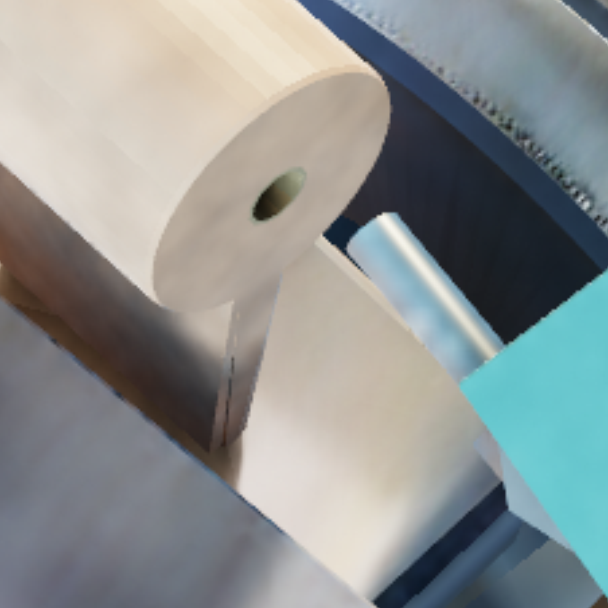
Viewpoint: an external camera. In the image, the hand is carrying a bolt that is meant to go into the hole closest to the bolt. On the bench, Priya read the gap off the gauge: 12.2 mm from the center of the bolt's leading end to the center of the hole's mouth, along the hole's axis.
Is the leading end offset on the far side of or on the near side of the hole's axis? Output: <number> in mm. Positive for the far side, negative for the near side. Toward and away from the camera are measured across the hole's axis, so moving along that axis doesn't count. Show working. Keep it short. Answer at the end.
Leading end at [371, 232], hole at [278, 196]
Gap along the axis ≈ 12.2 mm
Pushed straight in, it lands at [277, 148]
Its miss has a component of 33.1 px to the near side
Scale that way ≈ 4.39 px/mm
Offset = 33.1 / 4.39 = 7.5 mm
Answer: -7.5
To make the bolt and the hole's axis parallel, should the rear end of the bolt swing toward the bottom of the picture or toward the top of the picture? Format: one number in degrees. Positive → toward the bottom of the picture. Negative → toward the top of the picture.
-8
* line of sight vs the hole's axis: 67 deg
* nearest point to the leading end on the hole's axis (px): [366, 276]
